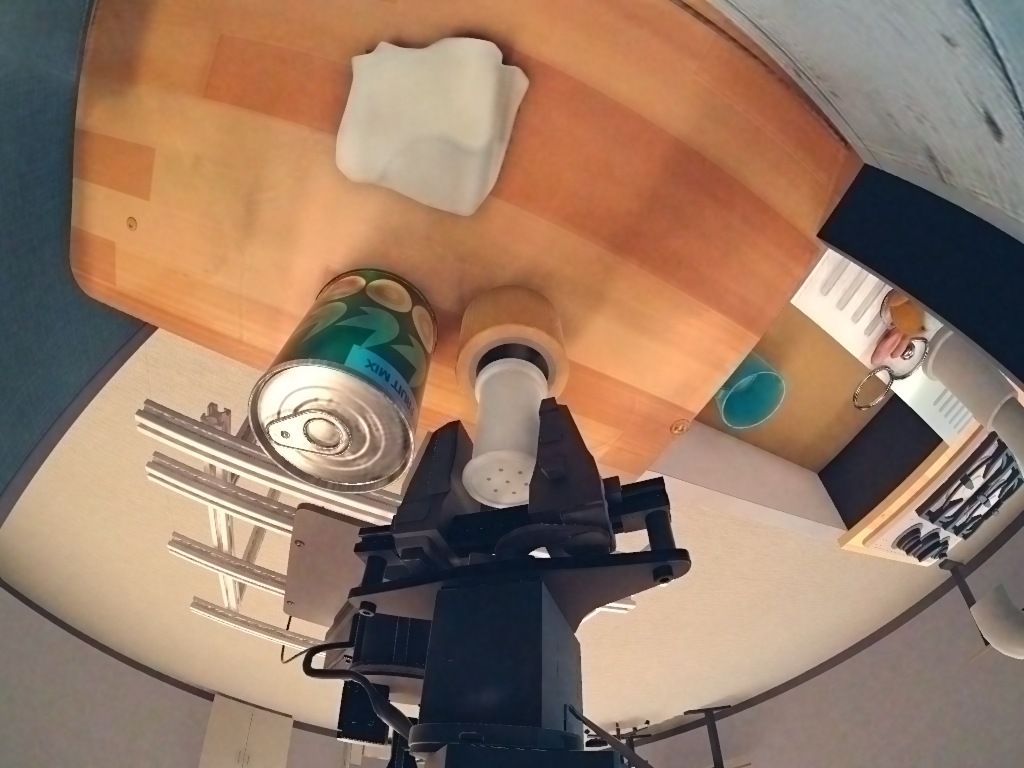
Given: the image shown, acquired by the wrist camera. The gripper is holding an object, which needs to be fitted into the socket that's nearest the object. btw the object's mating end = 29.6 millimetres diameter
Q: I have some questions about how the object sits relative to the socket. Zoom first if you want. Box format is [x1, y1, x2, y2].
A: [410, 270, 620, 480]
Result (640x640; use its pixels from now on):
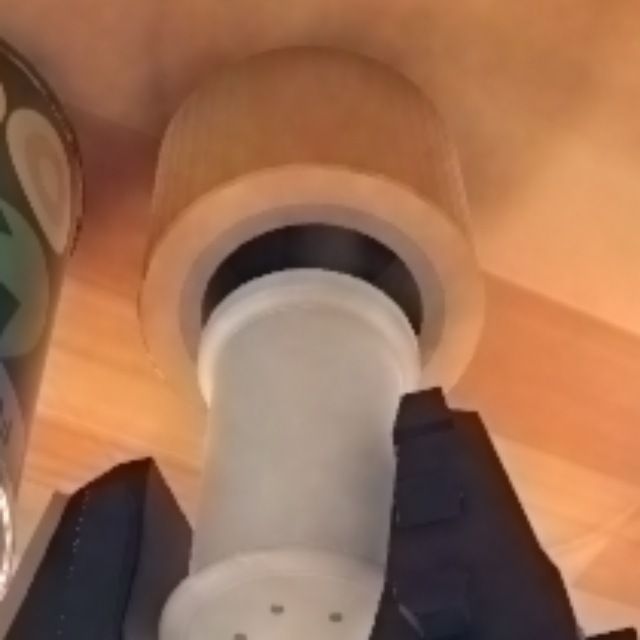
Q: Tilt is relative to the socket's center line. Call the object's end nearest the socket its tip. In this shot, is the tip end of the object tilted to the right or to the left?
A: It's tilted to the right.
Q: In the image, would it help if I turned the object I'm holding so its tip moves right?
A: No
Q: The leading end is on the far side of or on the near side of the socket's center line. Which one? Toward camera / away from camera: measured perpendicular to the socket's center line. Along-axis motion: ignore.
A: Far side
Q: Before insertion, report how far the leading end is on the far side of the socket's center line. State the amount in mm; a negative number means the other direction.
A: +2.3
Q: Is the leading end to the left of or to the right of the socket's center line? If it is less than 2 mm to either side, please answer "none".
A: none
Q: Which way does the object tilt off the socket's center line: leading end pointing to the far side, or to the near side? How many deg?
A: Near side, 1 degree
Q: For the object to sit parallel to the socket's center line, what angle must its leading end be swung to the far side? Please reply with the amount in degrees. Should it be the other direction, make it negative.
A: +1
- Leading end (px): (308, 355)
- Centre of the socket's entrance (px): (312, 317)
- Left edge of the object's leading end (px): (200, 355)
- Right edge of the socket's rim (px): (422, 314)
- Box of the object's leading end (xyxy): [199, 265, 418, 436]
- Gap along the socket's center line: 5.5 mm
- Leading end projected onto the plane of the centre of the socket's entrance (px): (308, 331)
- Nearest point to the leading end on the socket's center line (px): (312, 341)
